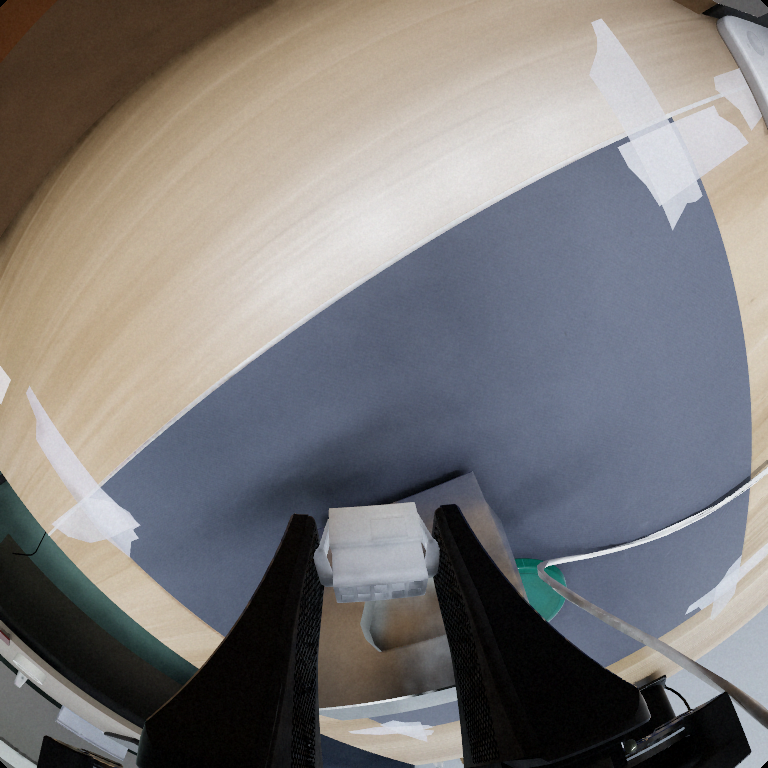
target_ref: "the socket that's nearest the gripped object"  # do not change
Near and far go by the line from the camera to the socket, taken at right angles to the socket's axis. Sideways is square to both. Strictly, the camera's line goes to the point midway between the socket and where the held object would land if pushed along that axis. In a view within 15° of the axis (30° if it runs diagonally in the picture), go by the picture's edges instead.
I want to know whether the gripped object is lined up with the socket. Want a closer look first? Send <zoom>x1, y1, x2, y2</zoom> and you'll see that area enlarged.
<zoom>260, 460, 480, 680</zoom>
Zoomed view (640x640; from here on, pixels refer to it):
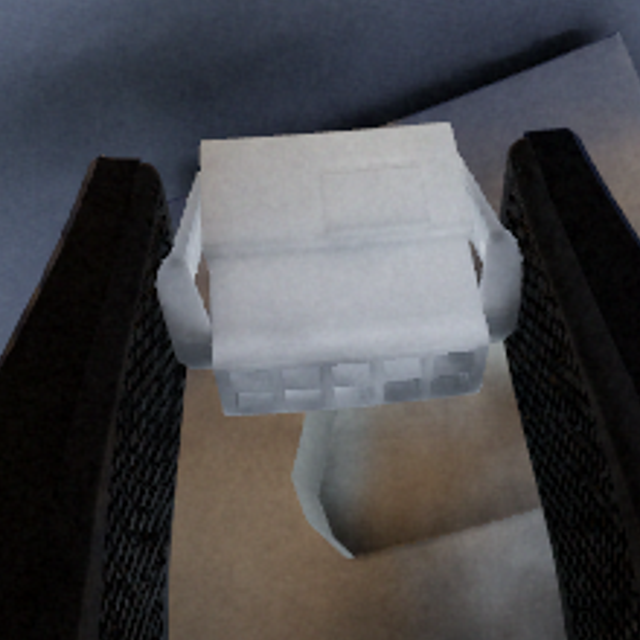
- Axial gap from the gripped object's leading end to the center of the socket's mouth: 3.4 cm
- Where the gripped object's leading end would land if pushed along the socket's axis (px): (463, 429)
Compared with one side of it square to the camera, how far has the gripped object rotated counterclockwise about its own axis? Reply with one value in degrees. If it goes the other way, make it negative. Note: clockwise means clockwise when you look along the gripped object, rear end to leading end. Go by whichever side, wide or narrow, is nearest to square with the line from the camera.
4.4
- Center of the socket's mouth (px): (434, 424)
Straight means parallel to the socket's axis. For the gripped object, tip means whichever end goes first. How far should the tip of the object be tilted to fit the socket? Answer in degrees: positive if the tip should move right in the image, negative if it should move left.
+19.2°
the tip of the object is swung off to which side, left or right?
left
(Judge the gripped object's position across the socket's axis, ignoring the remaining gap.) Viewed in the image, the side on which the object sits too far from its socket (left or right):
Right
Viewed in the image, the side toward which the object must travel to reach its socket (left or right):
Left
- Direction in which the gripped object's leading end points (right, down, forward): [0.00, 0.85, 0.52]
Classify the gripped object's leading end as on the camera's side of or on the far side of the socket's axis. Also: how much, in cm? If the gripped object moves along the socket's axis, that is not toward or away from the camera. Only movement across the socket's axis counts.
0.3 cm to the camera's side
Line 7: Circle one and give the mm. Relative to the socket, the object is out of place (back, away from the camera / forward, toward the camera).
Forward, toward the camera, 3 mm
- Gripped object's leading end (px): (340, 302)
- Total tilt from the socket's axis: 24.0°
